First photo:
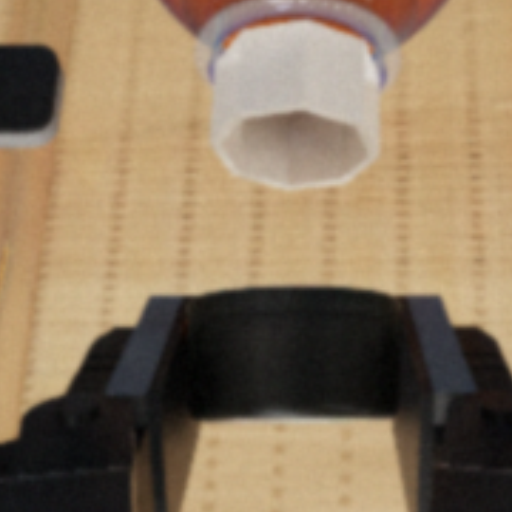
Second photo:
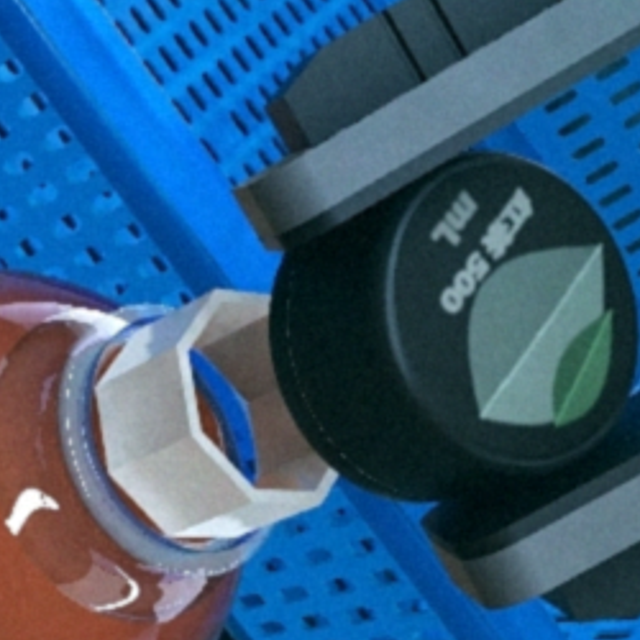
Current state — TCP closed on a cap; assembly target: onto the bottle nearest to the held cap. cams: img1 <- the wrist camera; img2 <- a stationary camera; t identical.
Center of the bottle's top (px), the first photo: (295, 150)
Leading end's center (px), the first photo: (293, 301)
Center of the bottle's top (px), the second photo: (268, 397)
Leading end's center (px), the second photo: (401, 345)
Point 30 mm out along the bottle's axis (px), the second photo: (479, 301)
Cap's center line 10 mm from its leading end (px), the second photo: (466, 324)
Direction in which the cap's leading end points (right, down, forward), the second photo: [-0.43, 0.16, 0.89]
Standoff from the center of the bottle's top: 22.6 mm
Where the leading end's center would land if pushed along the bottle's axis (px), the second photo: (247, 415)
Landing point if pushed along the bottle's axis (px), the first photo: (297, 164)
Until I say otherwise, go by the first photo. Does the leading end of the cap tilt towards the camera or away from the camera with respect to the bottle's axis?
Towards
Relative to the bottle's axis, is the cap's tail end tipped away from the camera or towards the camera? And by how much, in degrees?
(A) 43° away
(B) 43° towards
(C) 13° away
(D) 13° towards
C
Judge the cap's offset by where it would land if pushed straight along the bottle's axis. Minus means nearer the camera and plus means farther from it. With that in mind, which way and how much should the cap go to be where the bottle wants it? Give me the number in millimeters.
-4.0 mm
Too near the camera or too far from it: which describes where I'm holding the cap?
Too far from it.
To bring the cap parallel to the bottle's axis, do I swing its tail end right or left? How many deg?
2° left
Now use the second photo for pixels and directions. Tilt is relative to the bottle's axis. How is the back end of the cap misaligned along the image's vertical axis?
Tilted down
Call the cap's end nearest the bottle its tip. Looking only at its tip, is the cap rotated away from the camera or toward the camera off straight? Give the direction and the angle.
Away from the camera, 13°
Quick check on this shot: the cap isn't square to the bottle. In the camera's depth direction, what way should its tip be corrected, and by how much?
Toward the camera, 13°
